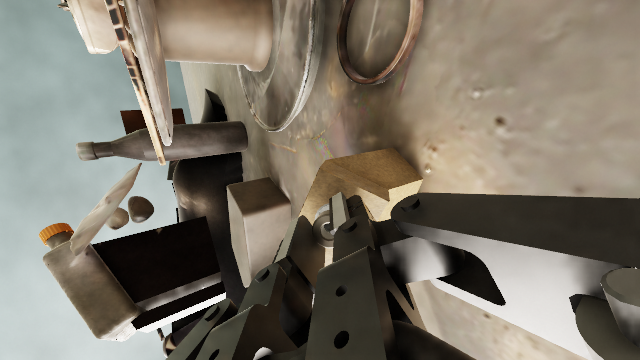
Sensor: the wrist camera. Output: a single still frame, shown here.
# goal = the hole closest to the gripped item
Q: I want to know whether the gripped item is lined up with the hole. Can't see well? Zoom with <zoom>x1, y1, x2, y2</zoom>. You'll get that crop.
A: <zoom>280, 170, 380, 270</zoom>
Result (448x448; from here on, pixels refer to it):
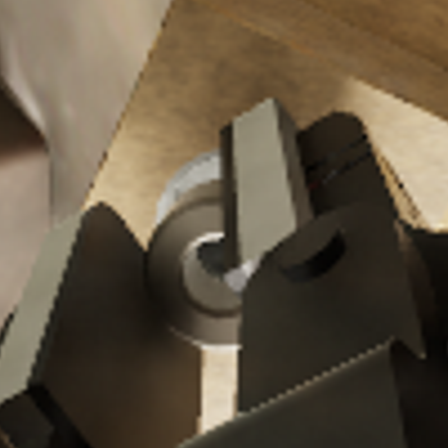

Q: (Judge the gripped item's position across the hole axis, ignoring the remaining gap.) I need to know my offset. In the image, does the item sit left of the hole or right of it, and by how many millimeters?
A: Left of it, 1.7 mm

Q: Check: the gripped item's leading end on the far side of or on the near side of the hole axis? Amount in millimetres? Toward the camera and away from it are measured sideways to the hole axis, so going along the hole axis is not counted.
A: 0.5 mm to the near side

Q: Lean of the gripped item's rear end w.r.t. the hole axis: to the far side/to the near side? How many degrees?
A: 14° to the near side

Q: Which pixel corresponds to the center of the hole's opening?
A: (250, 235)

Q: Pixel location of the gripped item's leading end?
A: (230, 247)

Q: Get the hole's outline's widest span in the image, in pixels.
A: 182

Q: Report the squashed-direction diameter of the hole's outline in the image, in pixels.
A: 156

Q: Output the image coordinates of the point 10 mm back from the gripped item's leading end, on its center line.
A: (220, 274)

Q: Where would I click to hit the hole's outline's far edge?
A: (225, 307)

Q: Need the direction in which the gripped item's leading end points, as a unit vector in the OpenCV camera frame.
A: [0.16, -0.09, 0.98]

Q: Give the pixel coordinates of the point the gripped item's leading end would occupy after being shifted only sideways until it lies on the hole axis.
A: (243, 256)

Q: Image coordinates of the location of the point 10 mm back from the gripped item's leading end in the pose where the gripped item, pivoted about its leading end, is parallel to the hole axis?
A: (213, 294)

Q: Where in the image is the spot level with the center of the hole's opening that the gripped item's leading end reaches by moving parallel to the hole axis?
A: (238, 227)
